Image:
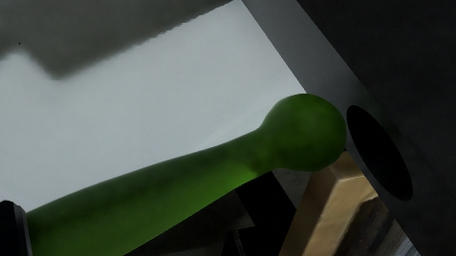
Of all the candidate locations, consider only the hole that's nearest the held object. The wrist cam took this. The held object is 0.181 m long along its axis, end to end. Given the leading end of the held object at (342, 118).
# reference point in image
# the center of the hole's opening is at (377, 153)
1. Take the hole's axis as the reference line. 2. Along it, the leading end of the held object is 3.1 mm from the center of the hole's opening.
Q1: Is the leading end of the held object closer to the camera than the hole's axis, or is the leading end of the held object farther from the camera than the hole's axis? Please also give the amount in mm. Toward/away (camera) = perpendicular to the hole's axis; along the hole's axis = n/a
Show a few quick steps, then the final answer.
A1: Leading end at (342, 118), hole at (377, 153)
Gap along the axis ≈ 3.1 mm
Pushed straight in, it lands at (355, 112)
Its miss has a component of 3.8 px closer to the camera
Scale that way ≈ 1.37 px/mm
Offset = 3.8 / 1.37 = 2.8 mm
So: closer, 2.8 mm
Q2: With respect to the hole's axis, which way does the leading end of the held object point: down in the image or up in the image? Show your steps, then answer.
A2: Leading end at (342, 118)
50 mm back along its center line: (136, 202)
If it were straight, that would be at (140, 213)
The difference has a component of 11.4 px up in the image
At about 4.3 px/mm, that's 11.4 / 4.3 = 2.7 mm
Its tail end leans asin(2.7 / 50) = 3° that way, so its leading end points down in the image
So: down
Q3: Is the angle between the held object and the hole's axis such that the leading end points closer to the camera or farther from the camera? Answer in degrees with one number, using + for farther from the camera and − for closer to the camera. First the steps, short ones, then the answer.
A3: If it were straight, the held object would be seen about 75° from end-on
It's seen about 77° from end-on
Its tail end leans 77 - 75 = 2° farther from the camera, so its leading end points closer to the camera
So: -2
